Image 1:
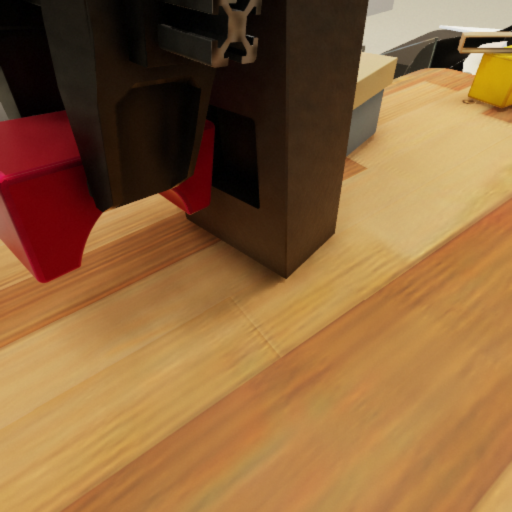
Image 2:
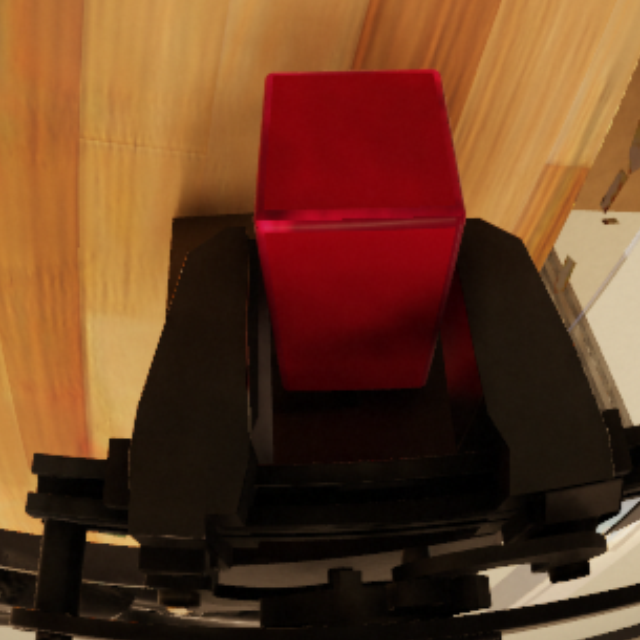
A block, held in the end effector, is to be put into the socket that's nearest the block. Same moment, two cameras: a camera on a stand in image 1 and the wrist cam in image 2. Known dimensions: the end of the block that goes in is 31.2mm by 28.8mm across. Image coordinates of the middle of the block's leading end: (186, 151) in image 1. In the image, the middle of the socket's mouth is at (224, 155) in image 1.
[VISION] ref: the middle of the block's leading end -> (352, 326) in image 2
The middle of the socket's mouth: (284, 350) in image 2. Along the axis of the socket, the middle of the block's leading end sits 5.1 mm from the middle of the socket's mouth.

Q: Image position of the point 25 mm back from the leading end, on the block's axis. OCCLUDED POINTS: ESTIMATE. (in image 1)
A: (123, 171)
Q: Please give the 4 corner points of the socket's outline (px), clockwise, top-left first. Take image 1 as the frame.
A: (187, 96), (254, 119), (260, 210), (203, 181)
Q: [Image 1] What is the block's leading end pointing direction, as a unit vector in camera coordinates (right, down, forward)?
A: [0.65, -0.44, 0.63]
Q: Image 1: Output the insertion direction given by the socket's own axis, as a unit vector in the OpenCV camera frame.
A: [0.67, -0.55, 0.50]
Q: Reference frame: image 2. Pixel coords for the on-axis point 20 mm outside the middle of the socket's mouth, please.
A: (279, 292)
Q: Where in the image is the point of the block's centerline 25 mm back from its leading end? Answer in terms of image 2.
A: (354, 265)
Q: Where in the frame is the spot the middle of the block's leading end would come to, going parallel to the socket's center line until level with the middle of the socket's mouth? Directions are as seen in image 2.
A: (352, 340)
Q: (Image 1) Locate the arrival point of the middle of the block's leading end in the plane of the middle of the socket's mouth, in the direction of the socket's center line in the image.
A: (196, 145)
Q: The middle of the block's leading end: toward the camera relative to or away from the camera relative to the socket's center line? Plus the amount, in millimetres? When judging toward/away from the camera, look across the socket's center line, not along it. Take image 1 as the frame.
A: Away, 12.9 mm
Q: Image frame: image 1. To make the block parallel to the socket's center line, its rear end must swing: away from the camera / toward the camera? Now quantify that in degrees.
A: Away, 7°
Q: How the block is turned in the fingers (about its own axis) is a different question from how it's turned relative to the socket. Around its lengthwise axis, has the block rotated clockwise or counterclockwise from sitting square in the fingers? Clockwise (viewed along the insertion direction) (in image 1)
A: Clockwise
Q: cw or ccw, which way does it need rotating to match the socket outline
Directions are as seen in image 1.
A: ccw
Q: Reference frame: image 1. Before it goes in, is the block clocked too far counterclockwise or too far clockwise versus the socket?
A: clockwise
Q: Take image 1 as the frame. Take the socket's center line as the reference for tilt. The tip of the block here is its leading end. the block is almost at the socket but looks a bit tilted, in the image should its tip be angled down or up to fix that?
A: its tip should be angled up.
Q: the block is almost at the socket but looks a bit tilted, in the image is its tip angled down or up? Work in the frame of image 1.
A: its tip is angled down.
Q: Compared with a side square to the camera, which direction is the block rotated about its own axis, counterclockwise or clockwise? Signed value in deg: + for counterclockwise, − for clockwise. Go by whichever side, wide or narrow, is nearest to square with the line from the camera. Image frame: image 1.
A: -32
